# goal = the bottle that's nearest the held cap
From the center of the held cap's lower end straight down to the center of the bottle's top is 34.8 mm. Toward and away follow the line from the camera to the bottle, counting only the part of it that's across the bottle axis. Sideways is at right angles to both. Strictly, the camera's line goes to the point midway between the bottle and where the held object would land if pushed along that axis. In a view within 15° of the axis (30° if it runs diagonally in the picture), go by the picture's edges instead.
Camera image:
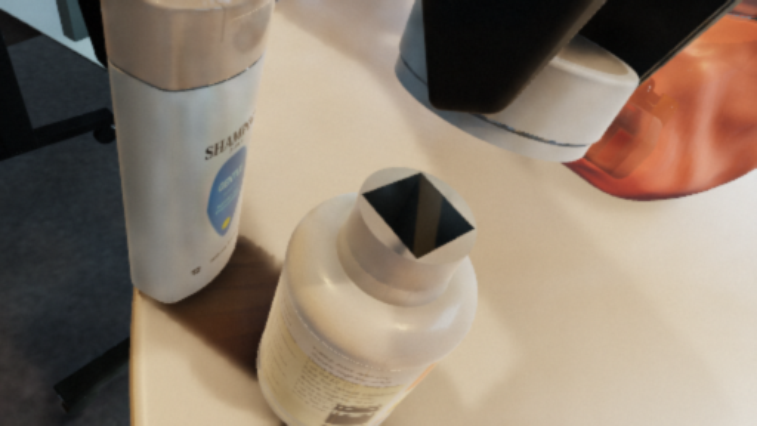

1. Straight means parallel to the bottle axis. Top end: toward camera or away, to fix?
toward
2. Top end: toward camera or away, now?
away
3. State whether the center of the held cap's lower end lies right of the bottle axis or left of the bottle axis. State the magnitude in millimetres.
1.3 mm right
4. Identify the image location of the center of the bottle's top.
(419, 211)
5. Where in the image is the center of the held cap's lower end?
(490, 102)
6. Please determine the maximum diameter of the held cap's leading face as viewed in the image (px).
209
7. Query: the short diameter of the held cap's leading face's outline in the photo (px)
64
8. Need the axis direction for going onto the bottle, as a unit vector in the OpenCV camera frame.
[-0.31, 0.64, 0.70]
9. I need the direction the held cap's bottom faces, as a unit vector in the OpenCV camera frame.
[-0.33, 0.76, 0.57]
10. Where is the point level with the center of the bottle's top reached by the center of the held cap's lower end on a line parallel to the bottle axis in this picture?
(420, 220)
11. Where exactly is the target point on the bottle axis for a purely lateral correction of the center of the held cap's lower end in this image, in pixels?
(487, 93)
